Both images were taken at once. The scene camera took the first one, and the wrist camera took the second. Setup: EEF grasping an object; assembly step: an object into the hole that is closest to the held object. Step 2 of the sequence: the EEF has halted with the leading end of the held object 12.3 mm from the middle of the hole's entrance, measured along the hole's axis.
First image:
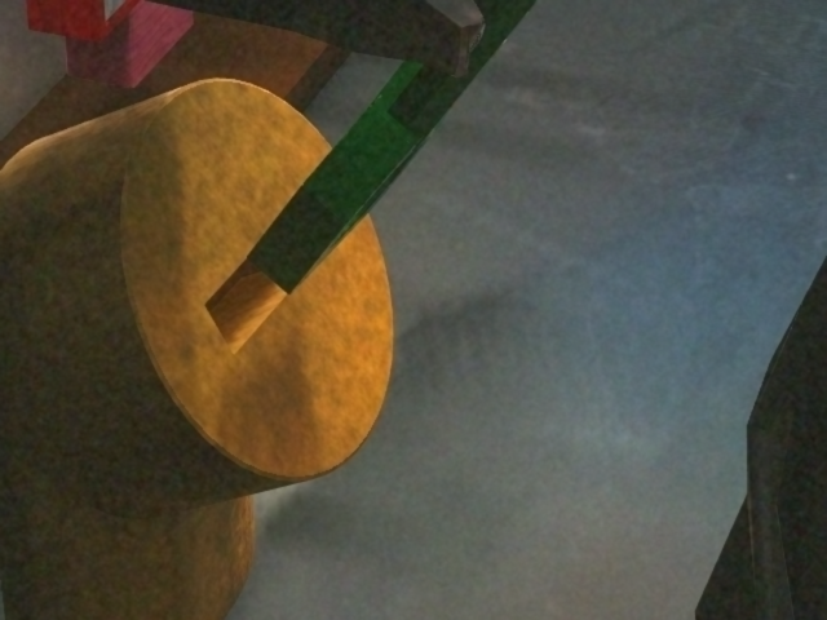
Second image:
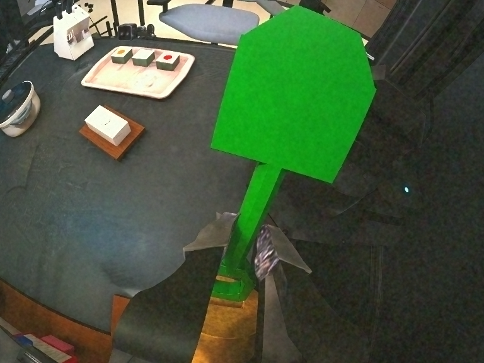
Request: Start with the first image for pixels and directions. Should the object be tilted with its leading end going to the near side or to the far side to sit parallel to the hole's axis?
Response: Near side
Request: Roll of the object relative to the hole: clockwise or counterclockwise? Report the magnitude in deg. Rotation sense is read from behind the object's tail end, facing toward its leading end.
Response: Clockwise, 1 degree
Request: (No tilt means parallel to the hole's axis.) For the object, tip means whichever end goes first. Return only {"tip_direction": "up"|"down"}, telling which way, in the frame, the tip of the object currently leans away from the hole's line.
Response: {"tip_direction": "down"}
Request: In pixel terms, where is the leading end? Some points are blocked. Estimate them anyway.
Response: (308, 235)
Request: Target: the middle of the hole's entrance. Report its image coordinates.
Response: (266, 277)
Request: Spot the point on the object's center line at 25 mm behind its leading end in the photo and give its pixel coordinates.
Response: (366, 161)
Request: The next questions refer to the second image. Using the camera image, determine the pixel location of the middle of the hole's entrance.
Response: (219, 301)
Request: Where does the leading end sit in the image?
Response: (218, 292)
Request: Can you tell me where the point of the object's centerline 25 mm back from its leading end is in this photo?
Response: (225, 275)
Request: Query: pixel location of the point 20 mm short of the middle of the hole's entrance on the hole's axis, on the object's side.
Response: (224, 281)
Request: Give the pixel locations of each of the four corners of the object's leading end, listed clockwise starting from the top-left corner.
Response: (197, 280), (241, 290), (240, 302), (194, 292)
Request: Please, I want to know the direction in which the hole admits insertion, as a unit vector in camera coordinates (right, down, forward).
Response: [-0.22, 0.97, 0.08]
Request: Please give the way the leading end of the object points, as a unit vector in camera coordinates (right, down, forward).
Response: [-0.27, 0.82, 0.51]
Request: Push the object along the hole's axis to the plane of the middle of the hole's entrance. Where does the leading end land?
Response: (215, 304)
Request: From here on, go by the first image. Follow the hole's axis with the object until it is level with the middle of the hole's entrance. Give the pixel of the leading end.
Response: (261, 250)
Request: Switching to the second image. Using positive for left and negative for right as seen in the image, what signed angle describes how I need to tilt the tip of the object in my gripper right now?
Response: -6°
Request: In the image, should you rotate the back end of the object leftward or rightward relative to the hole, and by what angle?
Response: Leftward, 6°
